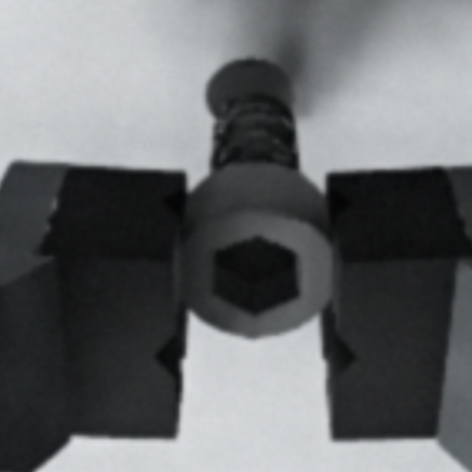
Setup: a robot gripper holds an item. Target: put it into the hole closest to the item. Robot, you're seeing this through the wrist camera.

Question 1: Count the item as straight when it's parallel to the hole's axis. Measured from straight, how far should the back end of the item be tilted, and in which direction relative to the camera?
9°, away from the camera
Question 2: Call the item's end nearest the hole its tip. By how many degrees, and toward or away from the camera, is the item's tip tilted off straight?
9 degrees, away from the camera.
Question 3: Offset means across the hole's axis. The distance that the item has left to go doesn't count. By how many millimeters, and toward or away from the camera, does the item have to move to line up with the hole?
2.3 mm toward the camera.
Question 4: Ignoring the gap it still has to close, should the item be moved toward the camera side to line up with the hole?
Yes
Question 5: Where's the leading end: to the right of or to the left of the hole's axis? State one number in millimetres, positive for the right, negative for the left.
0.3
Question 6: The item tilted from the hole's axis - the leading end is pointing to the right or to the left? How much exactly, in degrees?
1° right
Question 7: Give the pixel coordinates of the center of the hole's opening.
[250, 96]
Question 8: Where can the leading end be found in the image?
[254, 126]
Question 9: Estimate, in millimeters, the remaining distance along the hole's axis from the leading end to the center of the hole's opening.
2.4 mm
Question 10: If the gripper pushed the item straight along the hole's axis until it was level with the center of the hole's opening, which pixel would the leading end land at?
[254, 114]
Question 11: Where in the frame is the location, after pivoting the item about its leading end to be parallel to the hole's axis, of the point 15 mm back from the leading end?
[258, 218]
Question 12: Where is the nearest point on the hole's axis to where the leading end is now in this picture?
[251, 108]
